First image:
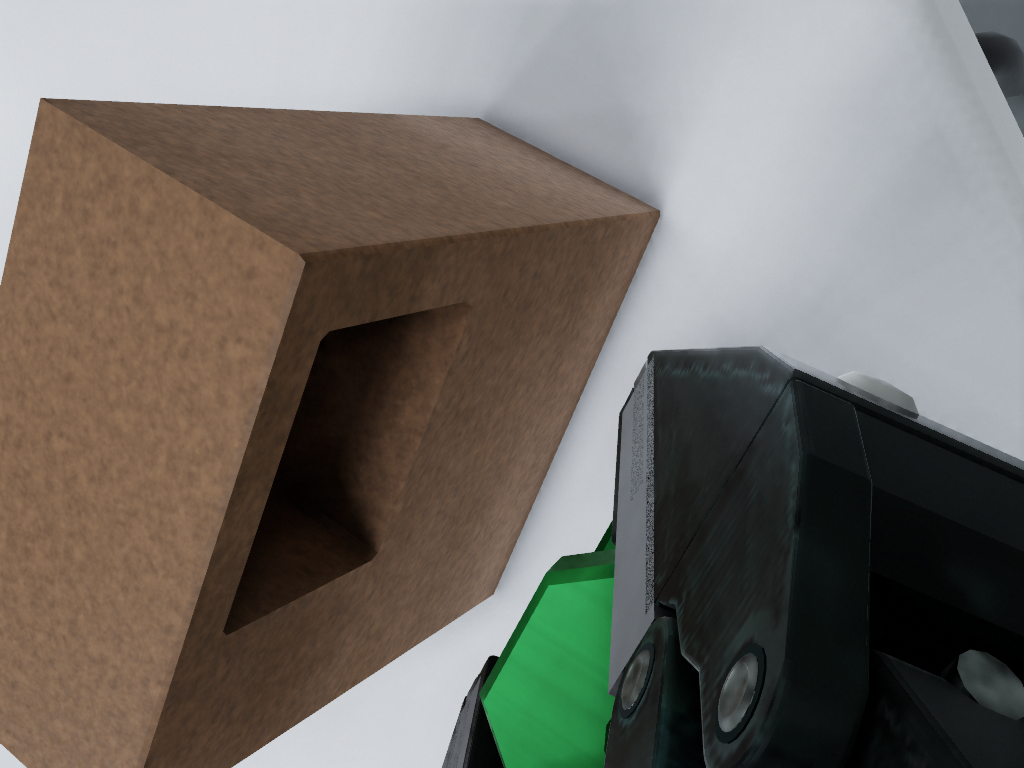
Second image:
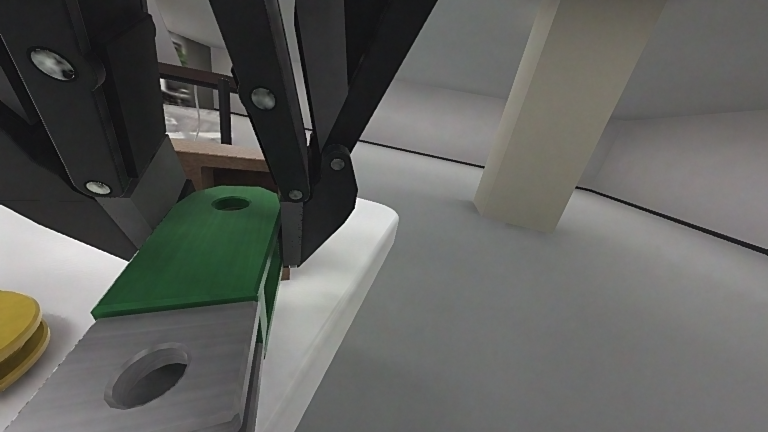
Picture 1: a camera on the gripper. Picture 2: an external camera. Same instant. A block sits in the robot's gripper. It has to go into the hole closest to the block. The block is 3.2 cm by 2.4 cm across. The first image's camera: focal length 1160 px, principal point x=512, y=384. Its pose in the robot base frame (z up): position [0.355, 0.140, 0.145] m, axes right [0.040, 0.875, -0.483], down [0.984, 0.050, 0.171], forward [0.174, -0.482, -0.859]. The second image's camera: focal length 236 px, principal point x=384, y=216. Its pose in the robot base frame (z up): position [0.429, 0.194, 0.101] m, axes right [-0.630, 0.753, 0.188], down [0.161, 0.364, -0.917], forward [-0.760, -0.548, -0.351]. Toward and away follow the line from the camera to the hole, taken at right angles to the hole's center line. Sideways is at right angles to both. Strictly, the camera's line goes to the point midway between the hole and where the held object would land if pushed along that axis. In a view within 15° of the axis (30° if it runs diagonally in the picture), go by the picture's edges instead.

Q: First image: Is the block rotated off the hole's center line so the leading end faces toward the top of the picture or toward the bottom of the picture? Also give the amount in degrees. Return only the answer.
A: up, 1.2 degrees
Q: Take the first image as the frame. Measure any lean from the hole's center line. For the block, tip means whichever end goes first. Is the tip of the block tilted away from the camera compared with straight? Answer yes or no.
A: no
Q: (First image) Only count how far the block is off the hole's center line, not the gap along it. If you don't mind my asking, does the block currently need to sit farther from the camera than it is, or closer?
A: farther
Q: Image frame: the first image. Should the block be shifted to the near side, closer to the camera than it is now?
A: No
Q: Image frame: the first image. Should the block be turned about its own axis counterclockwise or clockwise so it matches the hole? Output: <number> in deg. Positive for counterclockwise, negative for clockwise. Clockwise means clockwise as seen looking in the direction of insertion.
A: -3.8
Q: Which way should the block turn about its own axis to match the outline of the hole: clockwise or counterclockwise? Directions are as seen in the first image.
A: clockwise
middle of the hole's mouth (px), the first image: x=353, y=462
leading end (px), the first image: x=566, y=577
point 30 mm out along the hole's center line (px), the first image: x=607, y=633
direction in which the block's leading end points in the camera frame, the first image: [-0.81, -0.53, 0.24]
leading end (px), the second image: x=244, y=212
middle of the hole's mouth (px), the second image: x=243, y=194
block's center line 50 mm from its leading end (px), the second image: x=206, y=307
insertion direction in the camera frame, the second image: [-0.39, -0.40, 0.83]
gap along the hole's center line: 25 mm
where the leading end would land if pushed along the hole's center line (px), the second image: x=249, y=193
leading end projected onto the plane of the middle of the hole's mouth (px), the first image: x=359, y=440
